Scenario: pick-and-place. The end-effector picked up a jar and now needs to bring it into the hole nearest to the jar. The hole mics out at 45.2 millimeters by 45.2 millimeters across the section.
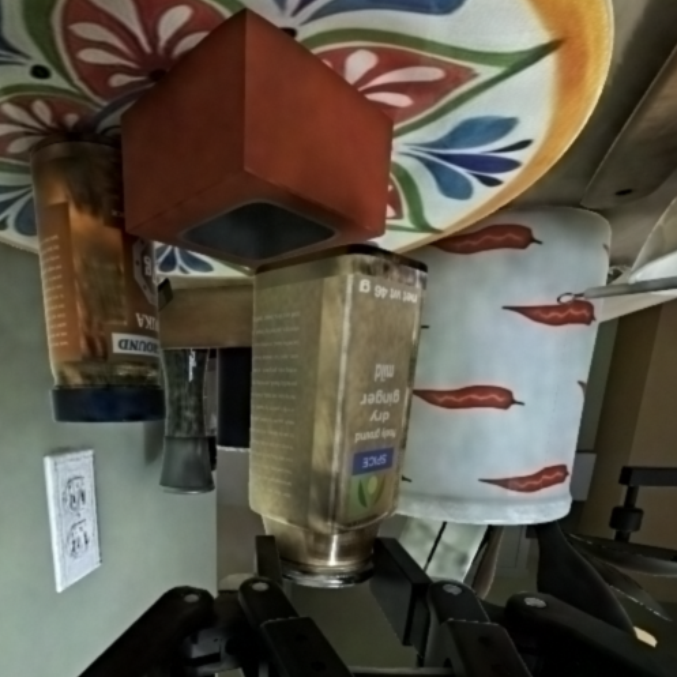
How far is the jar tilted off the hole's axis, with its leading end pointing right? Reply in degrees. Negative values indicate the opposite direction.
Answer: 0.9

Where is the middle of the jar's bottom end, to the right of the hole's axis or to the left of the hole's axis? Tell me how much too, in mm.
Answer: 28.9 mm right

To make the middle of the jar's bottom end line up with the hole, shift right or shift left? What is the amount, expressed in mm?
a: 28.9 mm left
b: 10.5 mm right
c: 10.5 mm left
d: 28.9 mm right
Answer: a

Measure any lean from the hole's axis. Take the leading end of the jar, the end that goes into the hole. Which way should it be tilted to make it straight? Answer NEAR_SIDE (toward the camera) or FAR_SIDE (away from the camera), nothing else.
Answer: FAR_SIDE

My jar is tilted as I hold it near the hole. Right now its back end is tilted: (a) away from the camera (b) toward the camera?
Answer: a

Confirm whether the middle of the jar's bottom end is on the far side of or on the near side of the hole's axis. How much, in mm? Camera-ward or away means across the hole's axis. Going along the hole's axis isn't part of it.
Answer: 28.6 mm to the near side

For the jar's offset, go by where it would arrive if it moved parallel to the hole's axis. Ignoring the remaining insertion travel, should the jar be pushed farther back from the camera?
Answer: Yes.

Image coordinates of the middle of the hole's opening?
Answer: (257, 235)

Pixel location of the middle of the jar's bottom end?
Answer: (340, 265)

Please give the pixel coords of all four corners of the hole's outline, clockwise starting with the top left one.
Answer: (174, 237), (259, 197), (342, 234), (256, 262)

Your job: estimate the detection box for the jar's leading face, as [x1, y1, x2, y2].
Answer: [246, 237, 436, 283]

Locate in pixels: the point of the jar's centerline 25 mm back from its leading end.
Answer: (333, 348)

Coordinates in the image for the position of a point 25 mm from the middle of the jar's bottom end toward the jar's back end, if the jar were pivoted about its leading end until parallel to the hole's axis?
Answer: (335, 347)

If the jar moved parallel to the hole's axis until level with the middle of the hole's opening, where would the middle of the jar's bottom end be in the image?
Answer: (344, 197)
